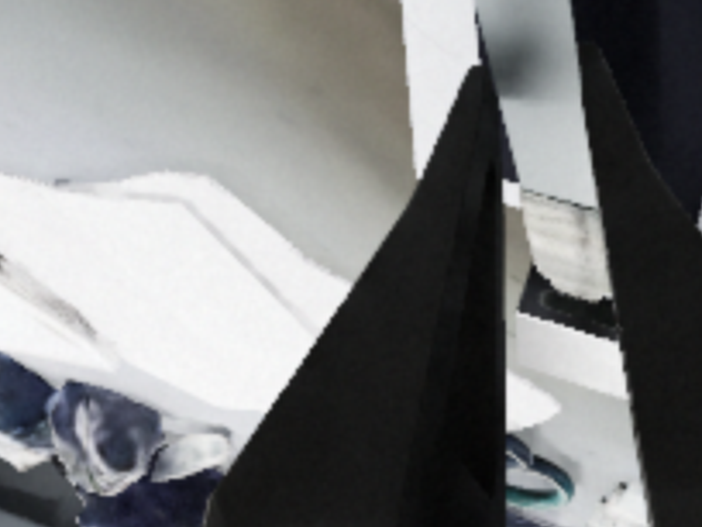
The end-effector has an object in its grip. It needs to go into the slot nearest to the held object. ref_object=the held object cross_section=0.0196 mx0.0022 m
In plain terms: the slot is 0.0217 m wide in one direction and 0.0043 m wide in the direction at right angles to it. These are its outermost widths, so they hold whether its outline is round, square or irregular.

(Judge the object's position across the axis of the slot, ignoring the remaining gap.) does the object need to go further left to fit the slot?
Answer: no
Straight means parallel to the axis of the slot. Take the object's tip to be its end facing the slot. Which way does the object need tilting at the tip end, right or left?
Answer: Left
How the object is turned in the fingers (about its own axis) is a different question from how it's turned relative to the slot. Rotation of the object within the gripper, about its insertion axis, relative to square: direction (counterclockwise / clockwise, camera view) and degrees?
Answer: clockwise, 23°
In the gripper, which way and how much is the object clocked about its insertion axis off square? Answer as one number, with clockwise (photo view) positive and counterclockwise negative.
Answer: 23°
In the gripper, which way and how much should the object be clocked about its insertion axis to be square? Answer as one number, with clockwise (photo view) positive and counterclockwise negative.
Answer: -23°
